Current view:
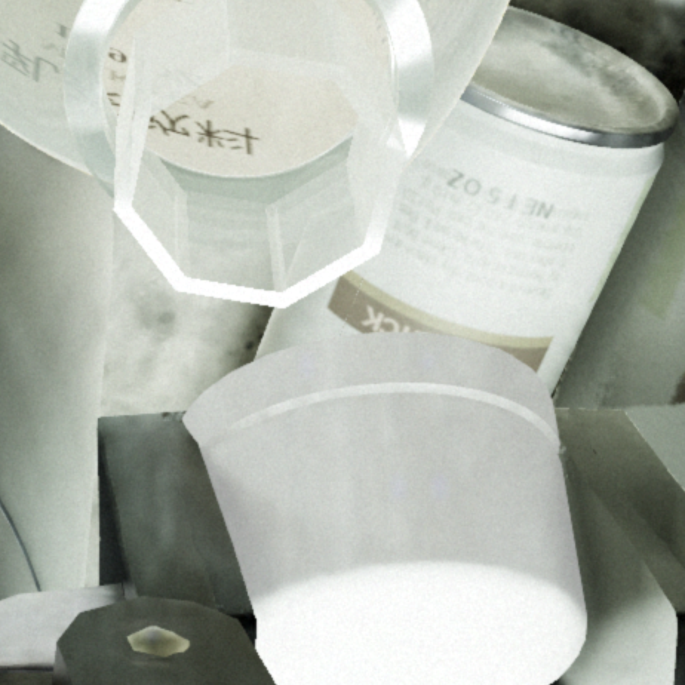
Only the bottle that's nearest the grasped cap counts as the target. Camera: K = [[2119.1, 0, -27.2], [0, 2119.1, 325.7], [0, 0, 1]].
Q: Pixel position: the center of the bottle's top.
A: [258, 182]
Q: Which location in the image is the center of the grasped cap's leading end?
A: [362, 430]
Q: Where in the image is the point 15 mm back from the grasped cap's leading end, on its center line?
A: [385, 604]
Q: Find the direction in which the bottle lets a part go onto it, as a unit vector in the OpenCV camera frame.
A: [0.07, -0.49, 0.87]
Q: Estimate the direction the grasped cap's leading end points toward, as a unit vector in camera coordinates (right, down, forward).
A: [-0.02, -0.84, 0.54]
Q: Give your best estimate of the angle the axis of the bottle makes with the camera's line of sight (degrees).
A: 26°
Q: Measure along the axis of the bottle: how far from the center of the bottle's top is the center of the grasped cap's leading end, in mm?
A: 15.2 mm
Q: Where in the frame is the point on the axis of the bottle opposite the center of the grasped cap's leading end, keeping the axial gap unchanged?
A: [267, 270]
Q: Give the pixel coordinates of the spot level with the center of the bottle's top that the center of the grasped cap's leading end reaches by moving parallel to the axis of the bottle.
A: [345, 333]
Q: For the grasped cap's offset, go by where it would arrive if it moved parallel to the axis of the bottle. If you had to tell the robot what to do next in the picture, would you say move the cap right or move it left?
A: I'd say move it left.
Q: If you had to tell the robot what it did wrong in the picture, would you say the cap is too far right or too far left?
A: I'd say it's too far right.
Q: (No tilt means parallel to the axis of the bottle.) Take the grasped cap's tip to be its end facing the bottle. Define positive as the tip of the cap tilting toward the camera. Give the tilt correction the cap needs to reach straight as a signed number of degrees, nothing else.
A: -28
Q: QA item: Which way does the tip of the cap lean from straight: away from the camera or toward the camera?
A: The tip leans 28° toward the camera.
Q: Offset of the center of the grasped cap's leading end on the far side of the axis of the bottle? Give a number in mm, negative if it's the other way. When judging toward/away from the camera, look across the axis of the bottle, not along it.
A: 15.3
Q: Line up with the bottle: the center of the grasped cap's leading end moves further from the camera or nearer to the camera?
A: nearer
